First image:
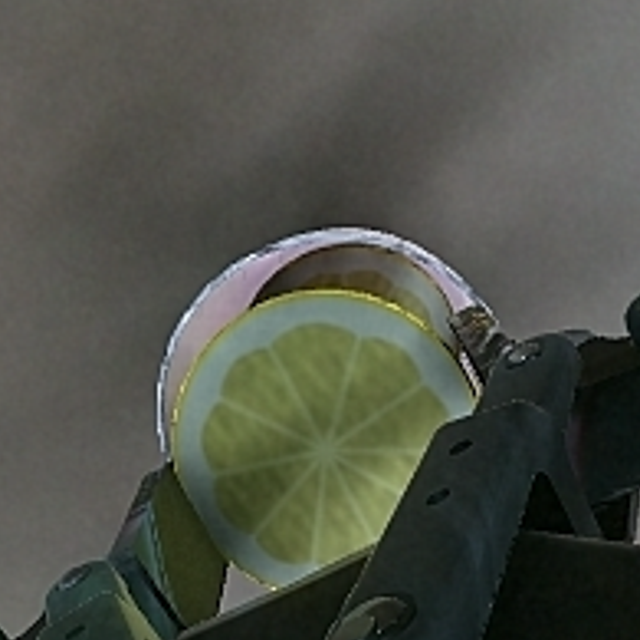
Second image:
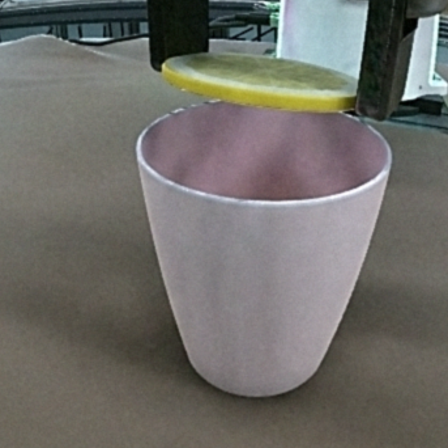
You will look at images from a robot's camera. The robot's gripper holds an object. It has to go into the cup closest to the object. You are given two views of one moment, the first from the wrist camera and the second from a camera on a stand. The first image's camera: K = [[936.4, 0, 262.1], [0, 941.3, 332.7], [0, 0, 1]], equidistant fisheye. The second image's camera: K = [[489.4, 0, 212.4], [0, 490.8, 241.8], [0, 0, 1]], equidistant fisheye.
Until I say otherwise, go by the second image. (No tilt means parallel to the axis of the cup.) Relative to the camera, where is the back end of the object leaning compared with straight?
Away from the camera
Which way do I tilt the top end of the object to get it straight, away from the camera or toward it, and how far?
Toward the camera, 5 degrees
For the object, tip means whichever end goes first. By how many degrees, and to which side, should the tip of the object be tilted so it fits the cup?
5° to the right
